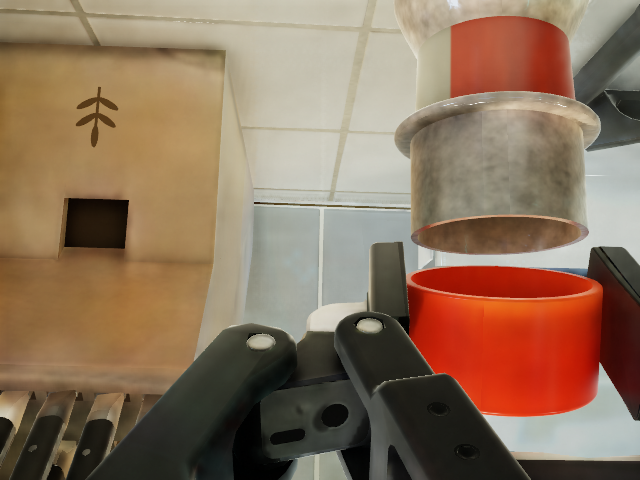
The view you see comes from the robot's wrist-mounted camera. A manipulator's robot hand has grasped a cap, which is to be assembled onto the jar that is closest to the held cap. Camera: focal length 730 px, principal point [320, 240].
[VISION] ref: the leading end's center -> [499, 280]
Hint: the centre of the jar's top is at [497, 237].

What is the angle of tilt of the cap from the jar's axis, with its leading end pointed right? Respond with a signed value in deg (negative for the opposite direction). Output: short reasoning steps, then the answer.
Leading end at [499, 280]
20 mm back along its center line: [496, 368]
If it were straight, that would be at [502, 372]
The difference has a component of 5.7 px left
At about 4.73 px/mm, that's 5.7 / 4.73 = 1.2 mm
Its rear end leans asin(1.2 / 20) = 3° that way, so its leading end points right
Answer: 3
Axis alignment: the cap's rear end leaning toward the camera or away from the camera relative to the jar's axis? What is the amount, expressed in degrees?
Away, 20°
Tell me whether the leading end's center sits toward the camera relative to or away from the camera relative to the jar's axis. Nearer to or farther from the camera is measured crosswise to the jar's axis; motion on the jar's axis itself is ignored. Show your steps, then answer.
Leading end at [499, 280], jar at [497, 237]
Gap along the axis ≈ 9.0 mm
Pushed straight on, it lands at [497, 240]
Its miss has a component of 3.1 px away from the camera
Scale that way ≈ 1.04 px/mm
Offset = 3.1 / 1.04 = 3.0 mm
Answer: Away
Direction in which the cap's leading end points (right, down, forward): [0.00, -0.99, -0.12]
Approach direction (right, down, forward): [0.02, -0.97, 0.23]
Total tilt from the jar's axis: 20°
